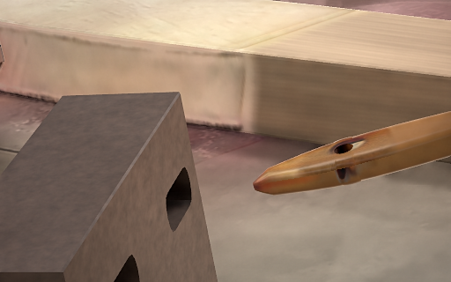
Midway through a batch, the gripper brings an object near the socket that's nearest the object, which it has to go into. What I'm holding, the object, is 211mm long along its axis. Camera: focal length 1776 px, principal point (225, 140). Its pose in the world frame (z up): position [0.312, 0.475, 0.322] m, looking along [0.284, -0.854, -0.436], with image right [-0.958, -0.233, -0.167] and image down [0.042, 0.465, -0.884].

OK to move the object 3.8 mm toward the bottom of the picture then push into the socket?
Not yet. Swing the object's tail end 14° toward the bottom of the picture and 9° to the near side, pivoting on its leading end. Then make that move, and push it straight in.
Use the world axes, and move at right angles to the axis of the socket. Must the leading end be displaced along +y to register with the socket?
Yes
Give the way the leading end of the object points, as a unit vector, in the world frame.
[0.97, 0.21, -0.14]
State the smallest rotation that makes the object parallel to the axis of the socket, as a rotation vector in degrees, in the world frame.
[0, -8, -14]
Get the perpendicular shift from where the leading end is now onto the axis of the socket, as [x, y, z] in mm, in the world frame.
[0.1, 2.8, -2.8]
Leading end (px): (253, 186)
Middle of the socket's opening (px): (179, 199)
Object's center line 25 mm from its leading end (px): (326, 166)
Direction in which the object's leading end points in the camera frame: [-0.95, 0.26, 0.15]
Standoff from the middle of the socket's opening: 25.9 mm
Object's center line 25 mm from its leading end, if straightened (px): (327, 185)
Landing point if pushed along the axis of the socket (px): (179, 187)
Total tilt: 17°
